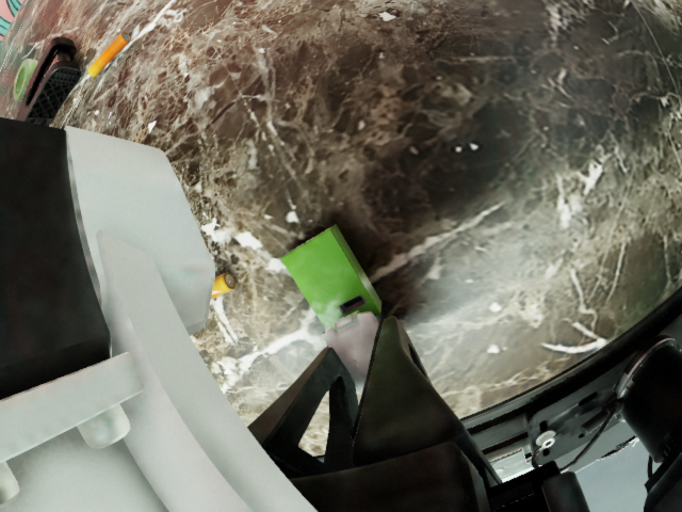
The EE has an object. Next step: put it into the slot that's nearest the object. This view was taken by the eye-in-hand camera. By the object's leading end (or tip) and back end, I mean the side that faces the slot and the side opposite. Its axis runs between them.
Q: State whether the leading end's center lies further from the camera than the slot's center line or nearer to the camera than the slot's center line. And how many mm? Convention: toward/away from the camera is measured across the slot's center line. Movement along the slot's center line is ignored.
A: 3 mm further
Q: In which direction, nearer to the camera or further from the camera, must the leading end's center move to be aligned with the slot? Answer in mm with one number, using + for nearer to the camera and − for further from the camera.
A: 3
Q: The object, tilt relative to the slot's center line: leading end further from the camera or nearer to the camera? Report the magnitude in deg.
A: 1° further
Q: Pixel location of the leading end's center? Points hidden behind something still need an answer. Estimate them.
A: (349, 316)
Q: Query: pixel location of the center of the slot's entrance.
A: (352, 304)
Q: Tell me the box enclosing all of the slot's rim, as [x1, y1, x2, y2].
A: [339, 295, 365, 313]
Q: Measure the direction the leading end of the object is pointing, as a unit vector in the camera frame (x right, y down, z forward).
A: [0.16, -0.23, 0.96]
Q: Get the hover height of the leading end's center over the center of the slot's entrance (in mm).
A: 6
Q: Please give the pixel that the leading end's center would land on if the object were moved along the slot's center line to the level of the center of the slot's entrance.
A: (350, 310)
